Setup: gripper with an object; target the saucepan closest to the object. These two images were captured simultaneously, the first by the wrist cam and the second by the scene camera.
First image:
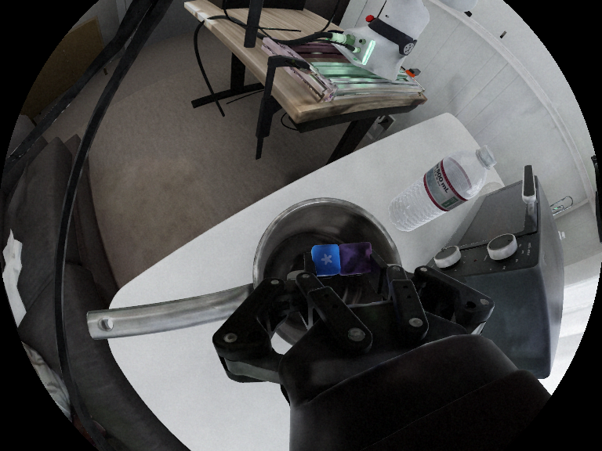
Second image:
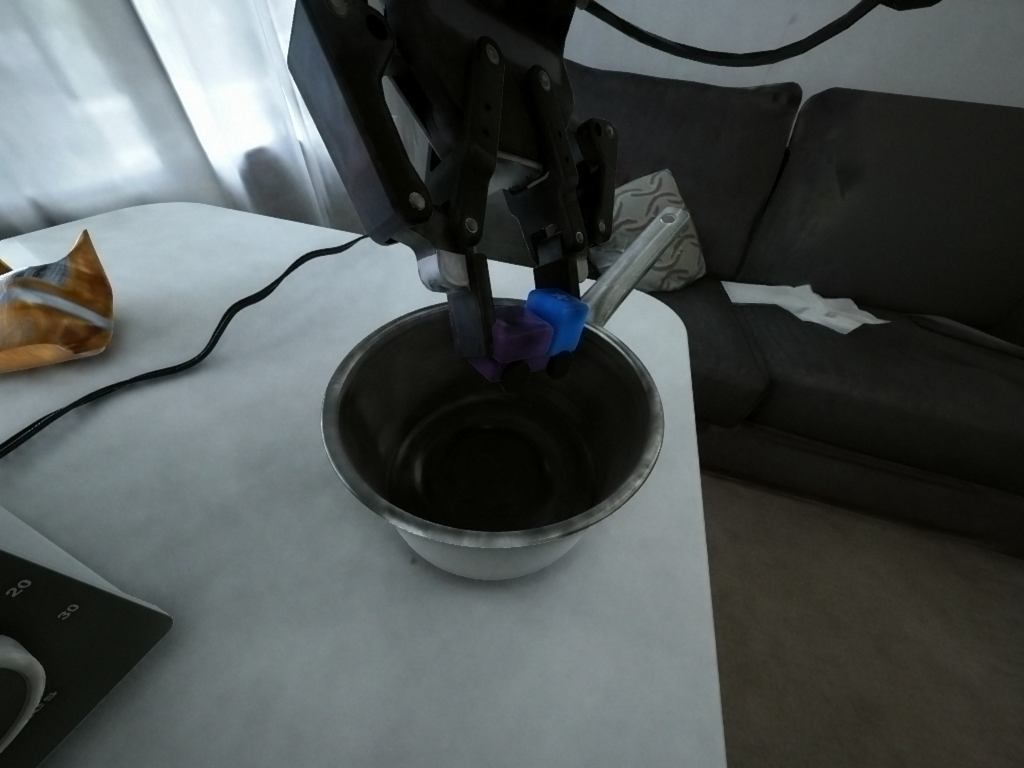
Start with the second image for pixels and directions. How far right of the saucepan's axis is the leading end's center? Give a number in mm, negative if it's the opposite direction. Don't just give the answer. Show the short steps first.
Leading end at [519, 371], saucepan at [497, 379]
Gap along the axis ≈ 8.4 mm
Pushed straight in, it lands at [518, 385]
Its miss has a component of 20.7 px right
Scale that way ≈ 2.09 px/mm
Offset = 20.7 / 2.09 = 9.9 mm
Answer: 9.9

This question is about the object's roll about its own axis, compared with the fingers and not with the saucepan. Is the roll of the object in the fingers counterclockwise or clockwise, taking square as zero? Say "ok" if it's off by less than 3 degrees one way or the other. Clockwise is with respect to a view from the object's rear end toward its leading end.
ok

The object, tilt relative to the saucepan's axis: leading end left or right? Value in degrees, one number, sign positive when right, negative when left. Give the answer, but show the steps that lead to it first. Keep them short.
Leading end at [519, 371]
30 mm back along its center line: [536, 310]
If it were straight, that would be at [524, 315]
The difference has a component of 11.9 px right
At about 2.48 px/mm, that's 11.9 / 2.48 = 4.8 mm
Its rear end leans asin(4.8 / 30) = 9° that way, so its leading end points left
Answer: -9

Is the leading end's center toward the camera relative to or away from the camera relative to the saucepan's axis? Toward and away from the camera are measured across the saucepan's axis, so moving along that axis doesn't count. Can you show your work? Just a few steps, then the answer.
The second image: leading end at [519, 371], saucepan at [497, 379]
The first image: leading end at [336, 262], saucepan at [339, 273]
Let g be the gap along the axis, d the offset away from the second image's camera, and s the offset to the right in the second image
s ≈ 9.9 mm
In the second image it looks 3.8 mm out along the axis: 0.73 g + 0.68 d - 0.03 s = 3.8
In the first image it looks 0.4 mm out along the axis: 0.43 g - 0.72 d - 0.55 s = 0.4
Solving: g = 8.5 mm, d = -3.1 mm
Answer: Toward

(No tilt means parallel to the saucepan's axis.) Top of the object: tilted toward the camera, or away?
Away

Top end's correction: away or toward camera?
toward

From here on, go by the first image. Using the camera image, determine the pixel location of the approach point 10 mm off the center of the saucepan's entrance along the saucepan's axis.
[344, 272]

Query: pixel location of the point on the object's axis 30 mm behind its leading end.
[343, 257]

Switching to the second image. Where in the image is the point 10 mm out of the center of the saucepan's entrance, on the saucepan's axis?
[498, 363]

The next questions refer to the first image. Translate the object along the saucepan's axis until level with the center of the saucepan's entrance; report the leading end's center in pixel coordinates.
[333, 264]
